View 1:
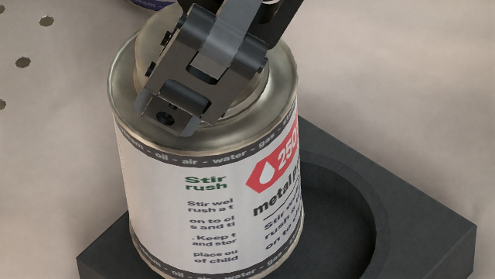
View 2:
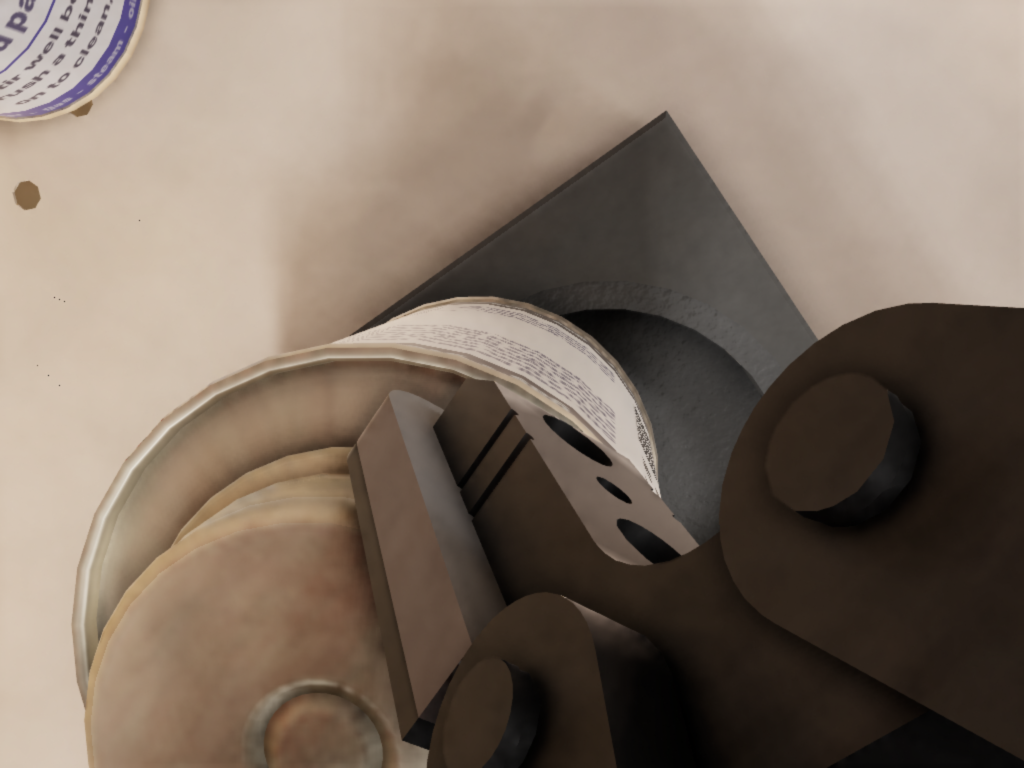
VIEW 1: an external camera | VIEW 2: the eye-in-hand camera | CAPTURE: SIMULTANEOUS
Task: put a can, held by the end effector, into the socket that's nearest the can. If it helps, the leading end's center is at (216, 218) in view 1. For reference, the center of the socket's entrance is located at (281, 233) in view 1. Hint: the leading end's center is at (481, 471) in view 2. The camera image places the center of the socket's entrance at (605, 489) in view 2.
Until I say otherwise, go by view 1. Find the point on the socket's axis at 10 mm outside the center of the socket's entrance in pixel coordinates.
(281, 217)
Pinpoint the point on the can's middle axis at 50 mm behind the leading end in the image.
(207, 133)
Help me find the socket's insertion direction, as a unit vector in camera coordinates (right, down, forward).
[0.04, 0.63, 0.77]
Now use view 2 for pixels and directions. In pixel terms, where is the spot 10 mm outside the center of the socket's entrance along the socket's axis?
(606, 504)
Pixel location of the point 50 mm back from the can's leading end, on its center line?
(429, 562)
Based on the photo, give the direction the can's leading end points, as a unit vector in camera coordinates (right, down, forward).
[0.11, -0.15, 0.98]
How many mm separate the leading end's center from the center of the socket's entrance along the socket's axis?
10.9 mm
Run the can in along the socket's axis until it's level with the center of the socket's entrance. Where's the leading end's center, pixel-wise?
(488, 457)
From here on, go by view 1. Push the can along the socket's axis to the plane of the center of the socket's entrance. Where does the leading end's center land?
(218, 235)
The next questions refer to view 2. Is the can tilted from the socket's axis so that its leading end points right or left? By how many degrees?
0 deg
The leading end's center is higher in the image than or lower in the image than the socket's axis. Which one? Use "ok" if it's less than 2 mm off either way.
Higher
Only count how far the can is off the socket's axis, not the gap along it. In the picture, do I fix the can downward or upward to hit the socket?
Fix it downward in the picture.
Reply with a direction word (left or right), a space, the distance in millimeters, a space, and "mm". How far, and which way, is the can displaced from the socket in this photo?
left 23.4 mm
